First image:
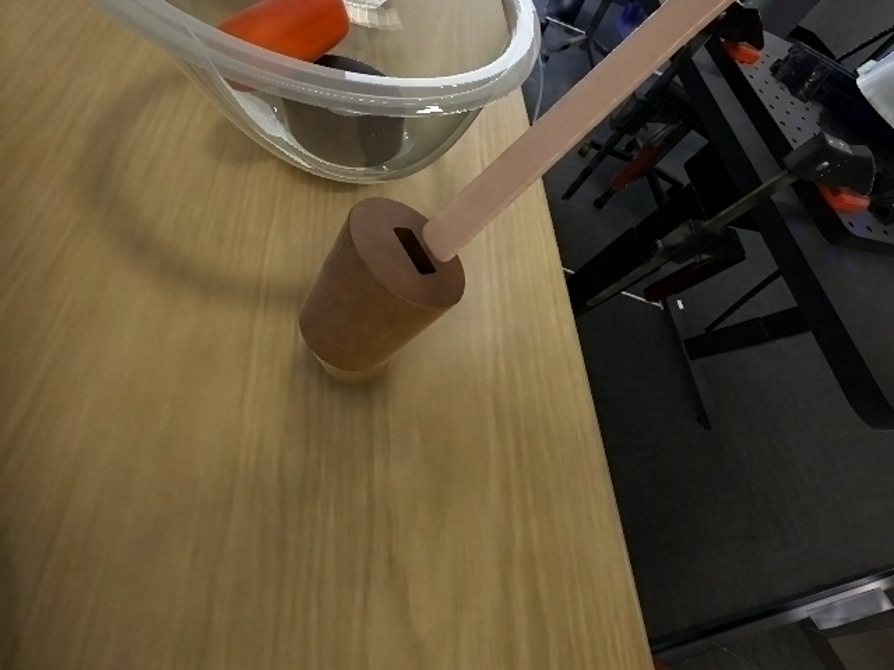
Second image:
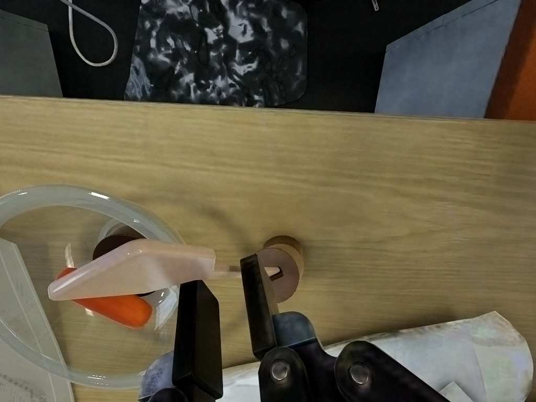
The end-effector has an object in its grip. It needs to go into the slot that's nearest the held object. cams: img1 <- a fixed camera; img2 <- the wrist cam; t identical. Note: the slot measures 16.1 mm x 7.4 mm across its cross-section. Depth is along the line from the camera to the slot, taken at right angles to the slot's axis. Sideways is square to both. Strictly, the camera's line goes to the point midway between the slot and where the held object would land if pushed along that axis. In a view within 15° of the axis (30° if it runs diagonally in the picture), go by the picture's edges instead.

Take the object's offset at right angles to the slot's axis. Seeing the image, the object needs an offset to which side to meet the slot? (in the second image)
The left
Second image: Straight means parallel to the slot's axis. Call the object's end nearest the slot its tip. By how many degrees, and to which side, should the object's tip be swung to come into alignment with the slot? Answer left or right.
3 degrees, left
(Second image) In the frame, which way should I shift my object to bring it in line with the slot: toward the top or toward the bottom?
bottom
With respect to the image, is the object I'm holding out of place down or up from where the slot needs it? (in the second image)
up
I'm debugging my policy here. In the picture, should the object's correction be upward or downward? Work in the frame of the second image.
Downward
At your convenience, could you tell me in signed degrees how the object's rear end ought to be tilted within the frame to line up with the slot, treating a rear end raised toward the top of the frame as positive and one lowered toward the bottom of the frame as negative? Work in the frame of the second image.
-9°
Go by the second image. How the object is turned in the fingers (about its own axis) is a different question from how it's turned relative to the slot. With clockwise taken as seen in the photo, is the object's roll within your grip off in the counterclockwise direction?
Yes
